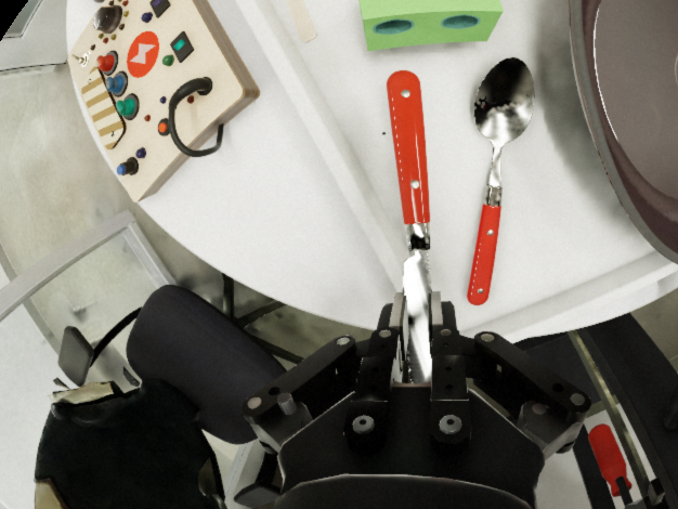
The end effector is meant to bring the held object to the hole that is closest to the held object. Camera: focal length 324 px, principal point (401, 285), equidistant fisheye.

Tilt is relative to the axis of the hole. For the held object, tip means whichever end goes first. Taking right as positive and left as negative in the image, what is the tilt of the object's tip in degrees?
4.5°

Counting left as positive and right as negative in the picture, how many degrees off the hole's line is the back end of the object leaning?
4.5°

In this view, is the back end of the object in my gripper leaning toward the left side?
Yes

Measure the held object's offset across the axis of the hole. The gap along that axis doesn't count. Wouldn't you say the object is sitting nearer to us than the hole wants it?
No
